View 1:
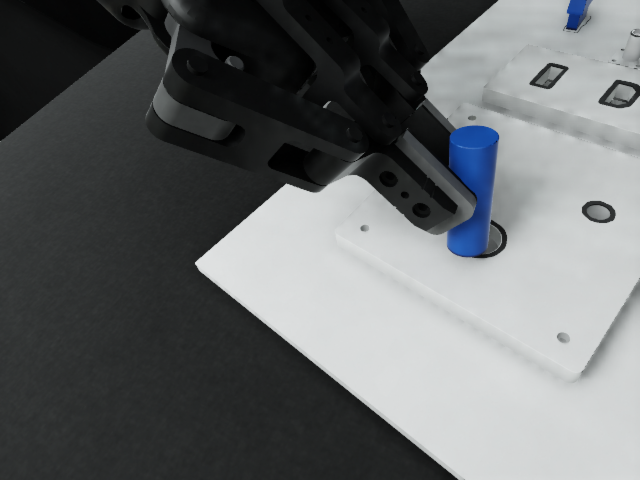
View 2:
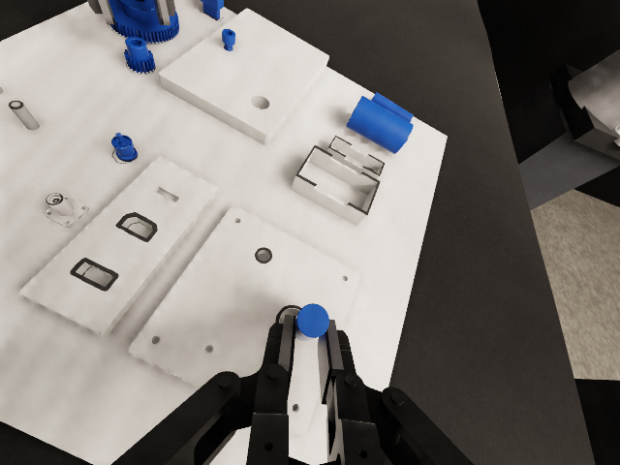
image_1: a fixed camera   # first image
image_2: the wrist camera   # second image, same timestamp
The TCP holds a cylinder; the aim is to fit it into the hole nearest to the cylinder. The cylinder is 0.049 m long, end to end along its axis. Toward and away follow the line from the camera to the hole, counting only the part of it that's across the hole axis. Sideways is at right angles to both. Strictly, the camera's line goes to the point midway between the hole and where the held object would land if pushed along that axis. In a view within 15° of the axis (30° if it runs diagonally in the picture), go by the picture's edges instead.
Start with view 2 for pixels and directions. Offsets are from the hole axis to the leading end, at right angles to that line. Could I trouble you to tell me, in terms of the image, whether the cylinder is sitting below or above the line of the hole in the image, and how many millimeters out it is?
Below, 7.4 mm

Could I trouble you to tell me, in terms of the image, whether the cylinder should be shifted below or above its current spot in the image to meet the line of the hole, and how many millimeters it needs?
Above, 7.4 mm

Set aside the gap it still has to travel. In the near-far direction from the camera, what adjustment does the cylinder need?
Move it nearer the camera.

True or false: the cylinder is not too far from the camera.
False

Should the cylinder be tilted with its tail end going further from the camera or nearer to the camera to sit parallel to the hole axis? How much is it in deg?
Further, 10°

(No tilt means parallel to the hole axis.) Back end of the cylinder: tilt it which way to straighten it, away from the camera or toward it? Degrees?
Away from the camera, 10°

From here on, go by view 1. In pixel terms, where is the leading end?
[466, 244]

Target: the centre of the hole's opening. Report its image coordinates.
[479, 237]

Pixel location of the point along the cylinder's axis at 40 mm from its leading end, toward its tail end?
[472, 159]

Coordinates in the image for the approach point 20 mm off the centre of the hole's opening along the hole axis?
[484, 204]

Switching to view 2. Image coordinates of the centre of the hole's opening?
[292, 321]

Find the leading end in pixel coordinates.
[304, 328]

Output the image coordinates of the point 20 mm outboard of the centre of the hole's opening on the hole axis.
[299, 316]

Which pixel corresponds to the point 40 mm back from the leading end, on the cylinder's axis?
[311, 322]

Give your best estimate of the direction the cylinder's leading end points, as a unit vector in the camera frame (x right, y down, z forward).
[-0.10, 0.40, 0.91]

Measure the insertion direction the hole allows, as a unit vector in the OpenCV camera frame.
[-0.28, 0.42, 0.87]

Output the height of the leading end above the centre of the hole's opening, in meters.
0.0034 m

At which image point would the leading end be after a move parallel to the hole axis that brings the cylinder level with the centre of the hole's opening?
[303, 328]

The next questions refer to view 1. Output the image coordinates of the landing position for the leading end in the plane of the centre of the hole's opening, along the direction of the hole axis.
[466, 250]

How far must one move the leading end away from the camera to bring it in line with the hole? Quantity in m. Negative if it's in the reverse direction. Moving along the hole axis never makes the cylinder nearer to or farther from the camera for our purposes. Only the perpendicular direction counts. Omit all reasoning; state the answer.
0.0073

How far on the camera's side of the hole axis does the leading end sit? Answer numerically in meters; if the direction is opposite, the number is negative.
0.0073
